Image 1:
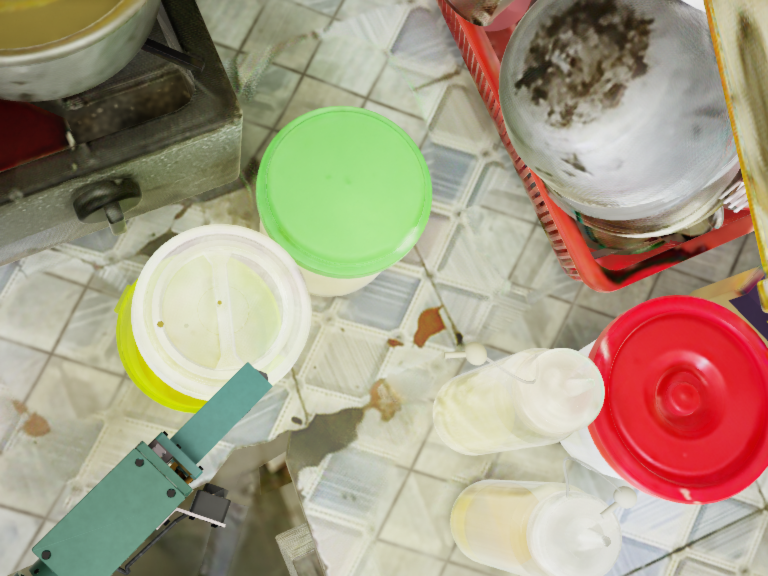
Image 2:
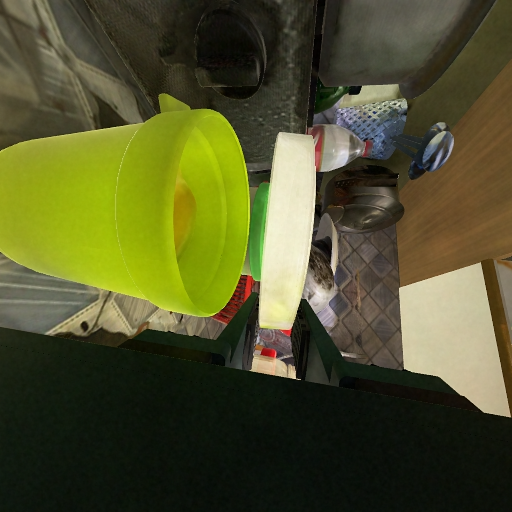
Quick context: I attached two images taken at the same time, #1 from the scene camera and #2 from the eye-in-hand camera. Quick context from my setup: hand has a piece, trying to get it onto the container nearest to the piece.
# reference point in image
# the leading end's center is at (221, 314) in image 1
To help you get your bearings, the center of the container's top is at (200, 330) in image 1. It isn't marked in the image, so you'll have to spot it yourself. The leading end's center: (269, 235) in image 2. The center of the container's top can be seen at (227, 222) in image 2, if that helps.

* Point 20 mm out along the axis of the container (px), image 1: (199, 326)
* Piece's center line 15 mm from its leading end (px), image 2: (290, 237)
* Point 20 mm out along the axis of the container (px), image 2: (256, 224)
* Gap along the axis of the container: 26 mm
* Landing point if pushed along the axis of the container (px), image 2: (235, 232)
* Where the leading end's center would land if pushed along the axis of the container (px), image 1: (222, 319)

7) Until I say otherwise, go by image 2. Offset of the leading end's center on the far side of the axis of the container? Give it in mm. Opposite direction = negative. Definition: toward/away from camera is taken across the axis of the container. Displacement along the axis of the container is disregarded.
17

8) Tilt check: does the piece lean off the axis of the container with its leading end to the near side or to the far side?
Near side

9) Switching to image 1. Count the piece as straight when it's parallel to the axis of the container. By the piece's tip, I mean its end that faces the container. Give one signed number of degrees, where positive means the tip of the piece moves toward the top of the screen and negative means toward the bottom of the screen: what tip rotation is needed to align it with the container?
4

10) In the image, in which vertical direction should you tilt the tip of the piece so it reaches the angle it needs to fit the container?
Up

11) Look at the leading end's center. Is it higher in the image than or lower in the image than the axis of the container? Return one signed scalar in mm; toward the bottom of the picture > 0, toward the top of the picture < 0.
-8
